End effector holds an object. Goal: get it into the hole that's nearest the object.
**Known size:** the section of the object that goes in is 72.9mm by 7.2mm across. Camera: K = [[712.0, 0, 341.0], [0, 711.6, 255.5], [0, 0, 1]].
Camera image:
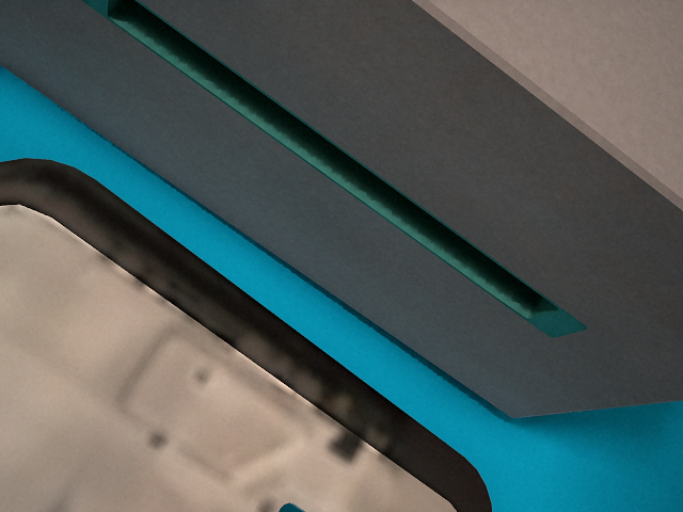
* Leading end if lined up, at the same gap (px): [239, 316]
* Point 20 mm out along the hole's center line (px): [261, 281]
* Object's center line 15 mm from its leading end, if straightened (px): [218, 447]

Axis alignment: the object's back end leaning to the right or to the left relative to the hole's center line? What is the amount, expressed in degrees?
0°
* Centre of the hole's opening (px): [337, 166]

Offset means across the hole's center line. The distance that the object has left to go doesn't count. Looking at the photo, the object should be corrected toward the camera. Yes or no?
No

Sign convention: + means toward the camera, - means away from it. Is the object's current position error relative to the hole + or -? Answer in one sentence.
The error is +.

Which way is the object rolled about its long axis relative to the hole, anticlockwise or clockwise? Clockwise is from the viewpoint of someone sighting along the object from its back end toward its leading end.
Clockwise
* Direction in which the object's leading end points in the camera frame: [0.47, -0.78, 0.42]
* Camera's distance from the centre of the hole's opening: 9.9 cm
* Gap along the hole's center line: 25.3 mm

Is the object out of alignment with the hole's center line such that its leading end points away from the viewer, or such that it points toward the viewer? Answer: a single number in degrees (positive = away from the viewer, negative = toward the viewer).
1
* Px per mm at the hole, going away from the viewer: 3.7
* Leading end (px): [287, 333]
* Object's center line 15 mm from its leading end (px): [218, 447]
